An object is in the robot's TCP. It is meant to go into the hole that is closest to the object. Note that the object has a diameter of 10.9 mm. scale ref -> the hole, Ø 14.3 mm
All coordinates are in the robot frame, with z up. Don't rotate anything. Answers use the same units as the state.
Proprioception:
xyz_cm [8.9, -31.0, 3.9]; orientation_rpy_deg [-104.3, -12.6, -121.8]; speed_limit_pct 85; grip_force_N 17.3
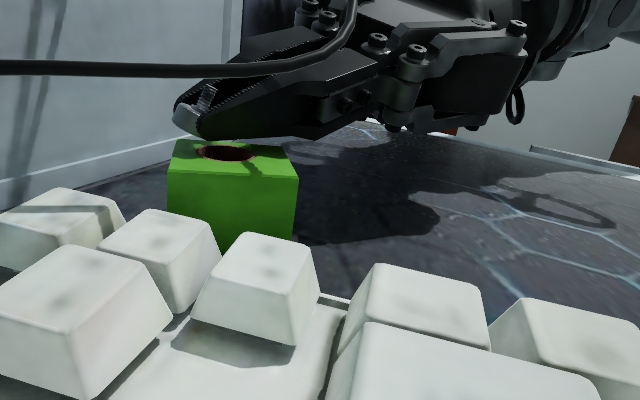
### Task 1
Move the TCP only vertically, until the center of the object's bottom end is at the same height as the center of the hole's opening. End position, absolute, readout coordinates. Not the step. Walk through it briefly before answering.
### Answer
Now at [8.9, -31.0, 3.9]
Move by [0.0, 0.0, -0.5]
x: 8.9 + 0.0 = 8.9
y: -31.0 + 0.0 = -31.0
z: 3.9 - 0.5 = 3.4
So: [8.9, -31.0, 3.4]

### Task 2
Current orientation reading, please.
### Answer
[-104.3, -12.6, -121.8]
